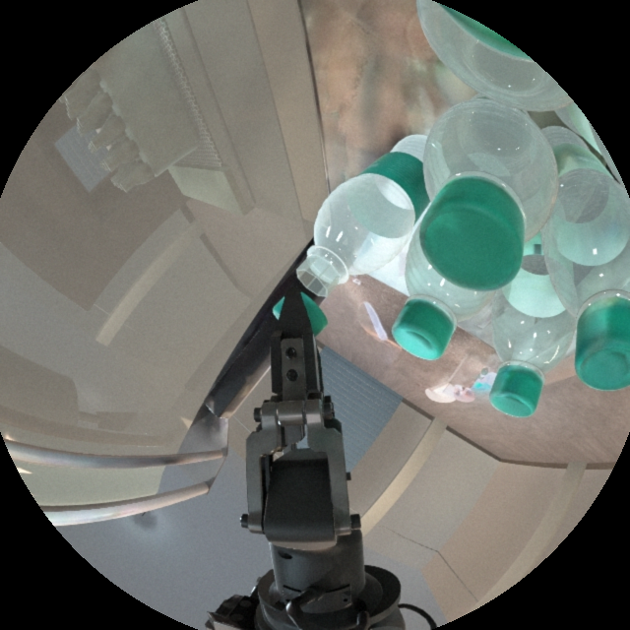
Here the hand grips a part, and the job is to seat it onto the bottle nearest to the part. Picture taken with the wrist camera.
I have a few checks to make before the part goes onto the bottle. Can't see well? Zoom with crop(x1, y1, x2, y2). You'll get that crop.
crop(270, 260, 370, 360)
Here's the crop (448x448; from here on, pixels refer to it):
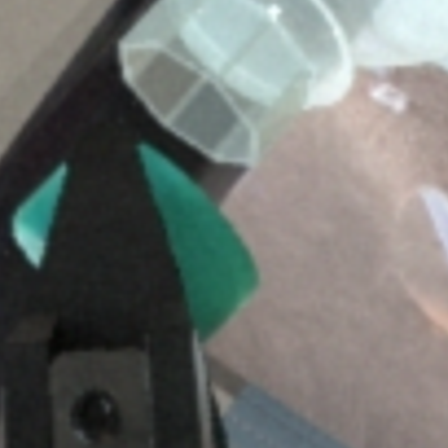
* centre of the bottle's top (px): (188, 104)
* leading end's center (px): (177, 211)
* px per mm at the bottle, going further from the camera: 2.7
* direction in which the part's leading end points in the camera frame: [0.67, -0.69, 0.27]
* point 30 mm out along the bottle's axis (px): (47, 268)
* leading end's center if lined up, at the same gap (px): (135, 166)
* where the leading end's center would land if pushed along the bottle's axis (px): (227, 150)
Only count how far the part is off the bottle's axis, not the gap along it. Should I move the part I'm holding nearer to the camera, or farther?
I should move it nearer.
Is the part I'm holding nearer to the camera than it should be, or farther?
It's farther than it should be.
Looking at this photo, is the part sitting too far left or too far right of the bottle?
It's sitting too far right.
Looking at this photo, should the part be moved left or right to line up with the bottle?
It should be moved left.
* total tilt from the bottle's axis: 5 degrees
